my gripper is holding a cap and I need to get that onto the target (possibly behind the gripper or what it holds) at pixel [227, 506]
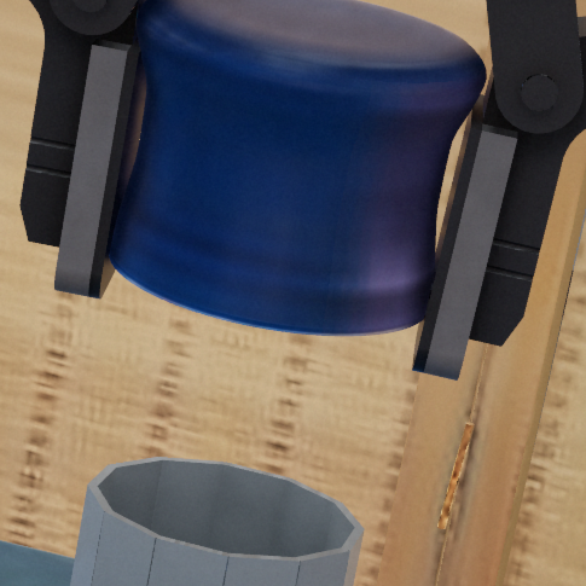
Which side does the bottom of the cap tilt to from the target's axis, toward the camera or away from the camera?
away
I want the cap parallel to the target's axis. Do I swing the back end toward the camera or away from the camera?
away
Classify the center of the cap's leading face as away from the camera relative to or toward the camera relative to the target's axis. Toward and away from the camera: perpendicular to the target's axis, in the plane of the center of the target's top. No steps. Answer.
away
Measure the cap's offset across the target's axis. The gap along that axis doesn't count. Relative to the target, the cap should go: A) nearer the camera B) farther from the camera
A
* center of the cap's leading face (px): (269, 277)
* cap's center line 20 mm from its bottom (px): (293, 145)
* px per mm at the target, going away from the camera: 2.3
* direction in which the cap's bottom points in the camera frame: [-0.17, 0.94, 0.28]
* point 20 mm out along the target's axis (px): (251, 376)
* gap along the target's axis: 33.7 mm
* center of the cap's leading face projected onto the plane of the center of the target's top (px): (229, 496)
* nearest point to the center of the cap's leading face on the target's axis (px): (268, 285)
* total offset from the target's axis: 4.8 mm
